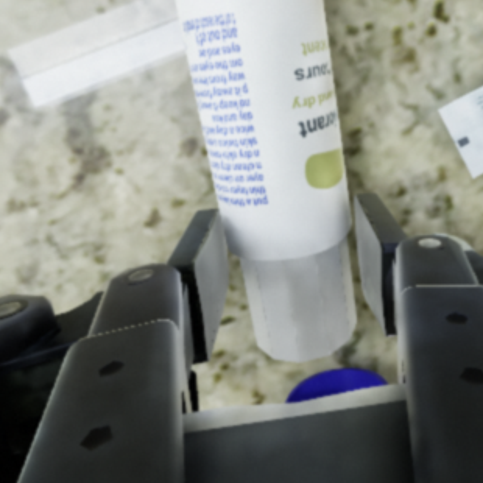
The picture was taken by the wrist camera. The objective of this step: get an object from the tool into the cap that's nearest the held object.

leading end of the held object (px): x=306, y=324
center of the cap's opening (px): x=336, y=401
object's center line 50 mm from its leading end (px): x=281, y=177
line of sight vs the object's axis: 53°
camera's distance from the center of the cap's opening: 16.1 cm
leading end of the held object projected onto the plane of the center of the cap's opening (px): x=321, y=406
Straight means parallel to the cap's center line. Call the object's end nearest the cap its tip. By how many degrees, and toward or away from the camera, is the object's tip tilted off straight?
10 degrees, away from the camera.
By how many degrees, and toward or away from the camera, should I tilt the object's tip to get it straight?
10 degrees, toward the camera.
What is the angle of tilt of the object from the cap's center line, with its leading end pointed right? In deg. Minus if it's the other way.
-1
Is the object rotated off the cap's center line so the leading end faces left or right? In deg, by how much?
left, 1°
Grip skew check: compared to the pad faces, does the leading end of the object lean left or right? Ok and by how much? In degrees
right, 4°
